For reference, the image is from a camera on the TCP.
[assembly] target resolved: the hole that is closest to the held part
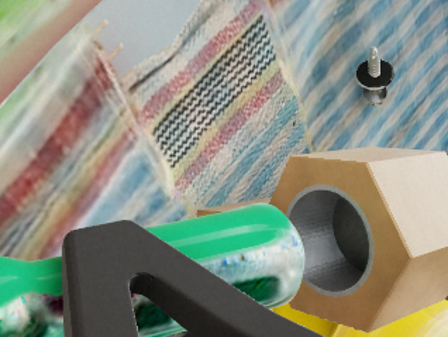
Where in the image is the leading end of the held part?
[282, 250]
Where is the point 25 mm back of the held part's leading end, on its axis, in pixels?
[197, 269]
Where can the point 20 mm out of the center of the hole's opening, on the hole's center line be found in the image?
[276, 252]
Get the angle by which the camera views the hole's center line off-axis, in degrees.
39
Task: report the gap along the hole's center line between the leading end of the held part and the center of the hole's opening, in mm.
25.8
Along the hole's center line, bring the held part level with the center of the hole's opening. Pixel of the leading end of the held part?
[347, 233]
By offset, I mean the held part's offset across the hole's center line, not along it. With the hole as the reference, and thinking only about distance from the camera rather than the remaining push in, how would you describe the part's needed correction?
Further from the camera
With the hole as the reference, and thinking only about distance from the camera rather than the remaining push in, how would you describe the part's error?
Closer to the camera than the target
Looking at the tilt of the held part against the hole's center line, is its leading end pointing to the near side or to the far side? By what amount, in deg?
5 degrees to the near side
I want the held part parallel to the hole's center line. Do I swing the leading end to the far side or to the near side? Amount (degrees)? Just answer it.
5 degrees to the far side
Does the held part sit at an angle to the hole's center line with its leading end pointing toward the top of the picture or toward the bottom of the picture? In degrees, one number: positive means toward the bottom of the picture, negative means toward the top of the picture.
1
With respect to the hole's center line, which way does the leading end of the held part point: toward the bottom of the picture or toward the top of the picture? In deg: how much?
1 degree down
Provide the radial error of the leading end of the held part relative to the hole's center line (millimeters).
7.6
